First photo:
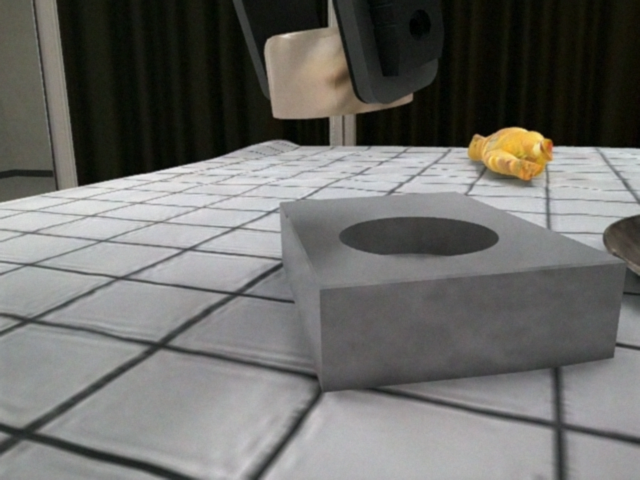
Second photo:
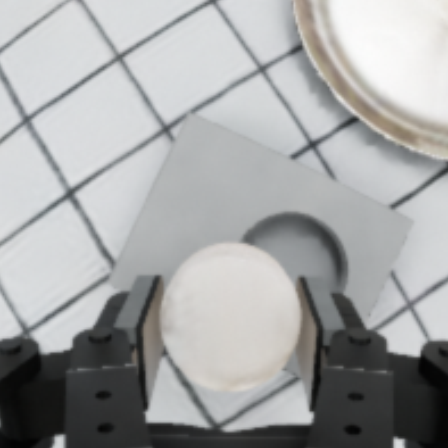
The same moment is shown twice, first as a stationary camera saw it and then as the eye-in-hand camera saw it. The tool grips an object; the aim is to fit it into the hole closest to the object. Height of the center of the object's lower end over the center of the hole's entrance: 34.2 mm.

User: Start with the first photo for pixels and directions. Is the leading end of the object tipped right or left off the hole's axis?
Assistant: right
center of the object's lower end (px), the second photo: (230, 308)
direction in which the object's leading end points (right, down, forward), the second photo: [0.03, -0.17, 0.98]
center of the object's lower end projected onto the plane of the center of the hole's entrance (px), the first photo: (344, 226)
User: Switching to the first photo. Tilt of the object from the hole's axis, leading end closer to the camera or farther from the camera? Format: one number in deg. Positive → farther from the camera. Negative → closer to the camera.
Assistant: +5
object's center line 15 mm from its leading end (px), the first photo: (336, 49)
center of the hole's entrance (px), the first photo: (416, 234)
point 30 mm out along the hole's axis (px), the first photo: (419, 122)
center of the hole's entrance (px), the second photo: (290, 272)
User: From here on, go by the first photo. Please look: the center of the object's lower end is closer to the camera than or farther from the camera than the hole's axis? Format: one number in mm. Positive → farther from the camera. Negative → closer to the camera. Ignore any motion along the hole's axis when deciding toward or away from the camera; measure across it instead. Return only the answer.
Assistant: +9.3
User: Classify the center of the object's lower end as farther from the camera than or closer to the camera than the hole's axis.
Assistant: farther
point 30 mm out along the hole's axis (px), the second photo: (299, 276)
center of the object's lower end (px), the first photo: (342, 106)
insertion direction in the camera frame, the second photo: [0.05, -0.05, 1.00]
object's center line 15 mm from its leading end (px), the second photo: (230, 321)
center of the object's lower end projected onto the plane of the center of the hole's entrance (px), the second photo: (232, 298)
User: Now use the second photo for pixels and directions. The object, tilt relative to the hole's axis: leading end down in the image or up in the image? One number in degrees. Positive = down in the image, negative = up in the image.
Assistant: -7
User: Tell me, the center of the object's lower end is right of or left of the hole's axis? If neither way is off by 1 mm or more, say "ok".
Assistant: left
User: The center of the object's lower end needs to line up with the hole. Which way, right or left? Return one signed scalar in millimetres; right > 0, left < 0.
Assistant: +20.5
